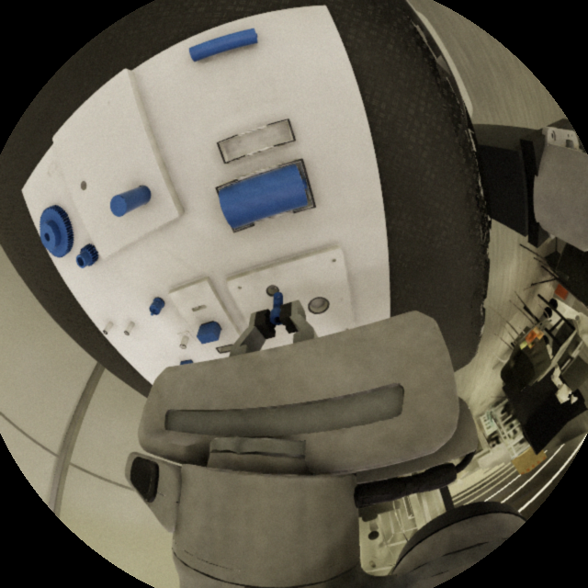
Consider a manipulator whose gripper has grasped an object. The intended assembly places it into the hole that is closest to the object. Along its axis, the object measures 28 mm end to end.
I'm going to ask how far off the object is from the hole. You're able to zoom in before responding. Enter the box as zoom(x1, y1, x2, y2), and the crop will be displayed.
zoom(230, 250, 330, 350)
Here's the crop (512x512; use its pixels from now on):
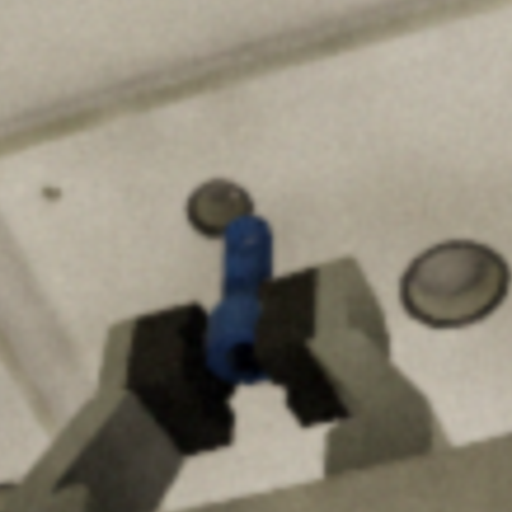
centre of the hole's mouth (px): (219, 209)
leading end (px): (247, 232)
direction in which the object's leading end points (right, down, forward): [-0.05, -0.68, 0.73]
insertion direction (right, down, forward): [-0.08, -0.57, 0.82]
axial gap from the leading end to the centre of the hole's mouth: 16.6 mm
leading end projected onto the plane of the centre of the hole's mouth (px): (246, 180)

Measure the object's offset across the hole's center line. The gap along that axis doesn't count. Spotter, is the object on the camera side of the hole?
Yes

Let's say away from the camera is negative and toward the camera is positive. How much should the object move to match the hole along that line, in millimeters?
-6.3 mm

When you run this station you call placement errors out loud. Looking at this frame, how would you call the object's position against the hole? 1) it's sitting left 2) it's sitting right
2

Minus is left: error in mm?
4.8 mm

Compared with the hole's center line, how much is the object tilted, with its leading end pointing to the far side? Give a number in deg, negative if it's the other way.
-8

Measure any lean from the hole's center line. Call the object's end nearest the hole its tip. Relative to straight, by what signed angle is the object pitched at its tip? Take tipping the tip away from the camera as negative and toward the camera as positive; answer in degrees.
+8°
